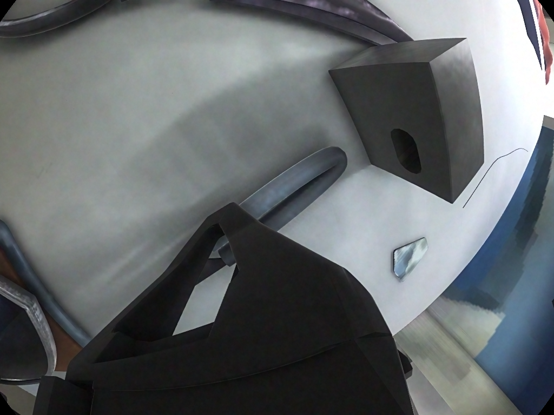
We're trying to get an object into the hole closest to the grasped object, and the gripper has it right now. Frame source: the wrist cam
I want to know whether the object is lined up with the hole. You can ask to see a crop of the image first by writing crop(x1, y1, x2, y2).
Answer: crop(230, 0, 490, 260)
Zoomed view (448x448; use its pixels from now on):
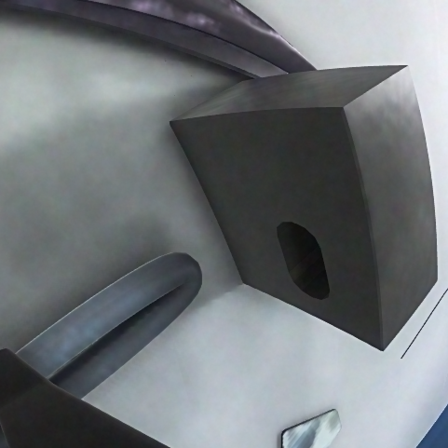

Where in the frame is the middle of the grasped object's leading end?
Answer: [196, 264]

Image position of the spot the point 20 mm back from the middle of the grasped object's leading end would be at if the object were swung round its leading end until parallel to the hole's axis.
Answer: [138, 309]

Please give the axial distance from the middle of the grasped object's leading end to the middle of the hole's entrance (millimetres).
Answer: 21.6

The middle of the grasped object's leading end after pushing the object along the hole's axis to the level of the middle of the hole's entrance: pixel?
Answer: [250, 221]

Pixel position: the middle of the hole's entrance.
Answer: [303, 261]

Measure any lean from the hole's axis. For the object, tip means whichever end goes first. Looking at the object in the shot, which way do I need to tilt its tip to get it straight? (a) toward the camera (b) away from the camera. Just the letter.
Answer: a

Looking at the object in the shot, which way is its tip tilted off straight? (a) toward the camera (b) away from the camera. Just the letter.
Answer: b

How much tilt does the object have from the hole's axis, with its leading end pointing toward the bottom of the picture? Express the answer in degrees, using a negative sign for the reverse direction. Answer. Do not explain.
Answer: 0

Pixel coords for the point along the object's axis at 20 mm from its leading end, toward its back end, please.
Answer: [138, 308]

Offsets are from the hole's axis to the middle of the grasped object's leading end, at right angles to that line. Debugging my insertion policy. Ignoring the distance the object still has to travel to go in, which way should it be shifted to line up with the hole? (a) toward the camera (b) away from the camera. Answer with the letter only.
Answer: a

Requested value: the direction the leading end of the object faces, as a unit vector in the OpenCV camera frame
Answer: [0.79, -0.61, 0.07]

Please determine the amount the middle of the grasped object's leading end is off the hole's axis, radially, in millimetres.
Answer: 19.3
